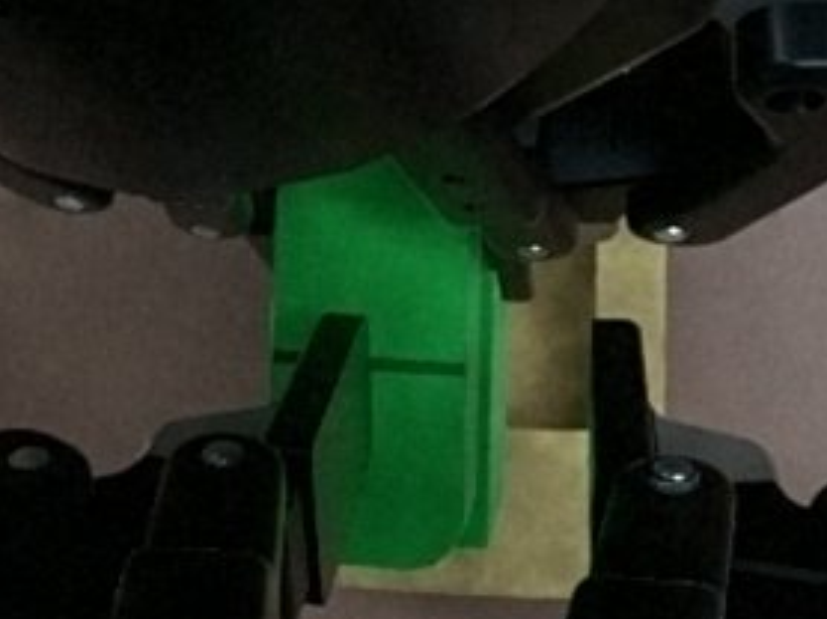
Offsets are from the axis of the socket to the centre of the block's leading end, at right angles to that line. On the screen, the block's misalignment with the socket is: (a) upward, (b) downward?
(b) downward
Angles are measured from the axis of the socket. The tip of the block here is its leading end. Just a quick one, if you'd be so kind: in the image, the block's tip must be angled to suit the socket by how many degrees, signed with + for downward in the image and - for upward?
+5.4°
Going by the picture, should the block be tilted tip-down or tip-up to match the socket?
tip-down
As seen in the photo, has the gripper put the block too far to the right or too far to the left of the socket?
It has put it too far to the left.
